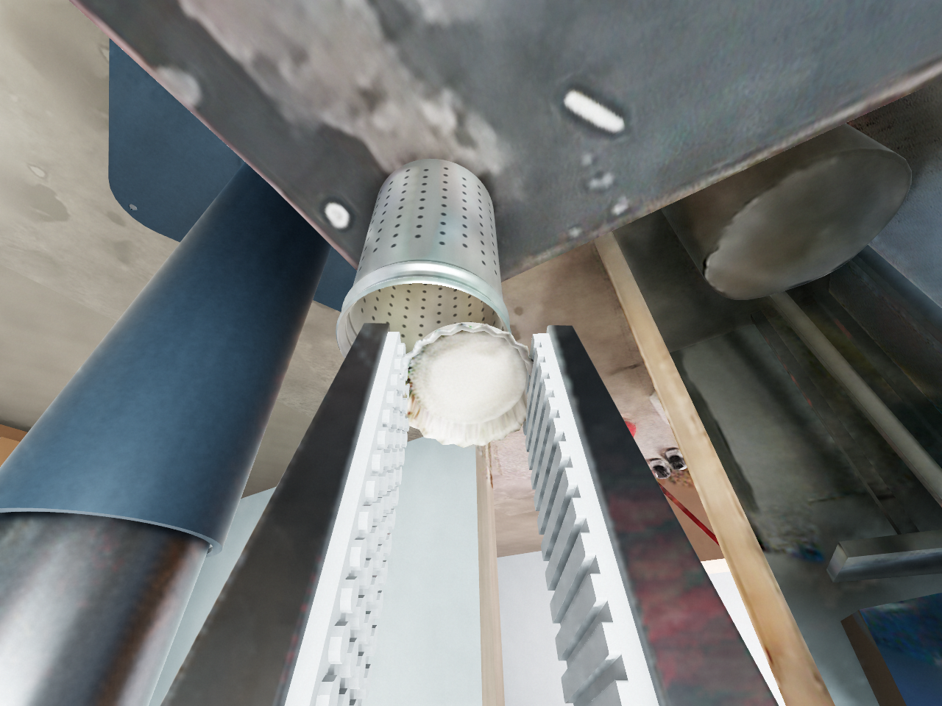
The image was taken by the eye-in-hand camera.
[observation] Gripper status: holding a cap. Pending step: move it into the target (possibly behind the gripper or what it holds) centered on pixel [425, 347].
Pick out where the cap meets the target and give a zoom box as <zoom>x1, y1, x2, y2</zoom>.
<zoom>250, 60, 760, 570</zoom>
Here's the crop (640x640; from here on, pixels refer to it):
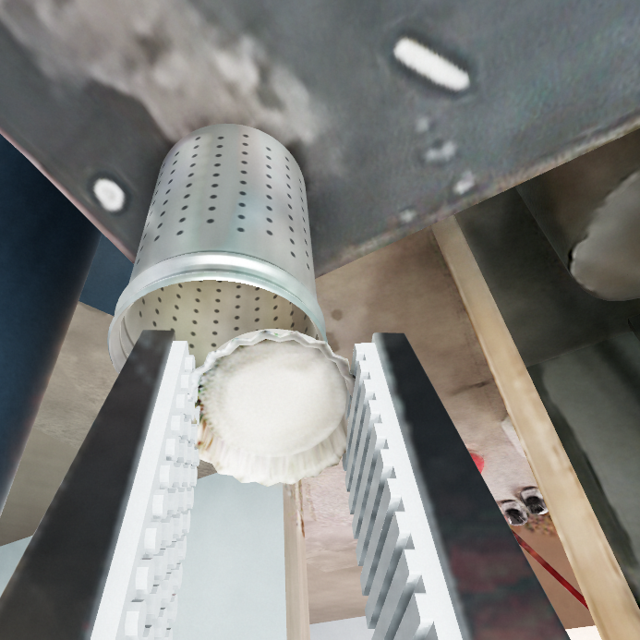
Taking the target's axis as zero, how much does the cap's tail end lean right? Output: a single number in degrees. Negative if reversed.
-1
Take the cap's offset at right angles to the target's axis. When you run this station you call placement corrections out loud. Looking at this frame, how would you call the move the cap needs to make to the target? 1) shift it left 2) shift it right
1
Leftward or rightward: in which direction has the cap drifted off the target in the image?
Rightward
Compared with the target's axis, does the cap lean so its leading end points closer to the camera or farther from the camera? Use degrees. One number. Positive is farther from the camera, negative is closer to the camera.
20
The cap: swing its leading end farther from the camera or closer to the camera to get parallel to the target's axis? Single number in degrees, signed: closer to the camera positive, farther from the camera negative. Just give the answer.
20
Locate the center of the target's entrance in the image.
(220, 361)
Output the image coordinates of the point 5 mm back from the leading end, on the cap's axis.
(272, 413)
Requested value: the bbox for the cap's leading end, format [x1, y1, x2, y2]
[195, 325, 349, 454]
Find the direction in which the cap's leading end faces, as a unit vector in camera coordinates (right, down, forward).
[-0.02, -0.52, 0.86]
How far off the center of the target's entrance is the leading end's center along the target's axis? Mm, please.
7.4 mm
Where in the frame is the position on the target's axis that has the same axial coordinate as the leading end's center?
(217, 395)
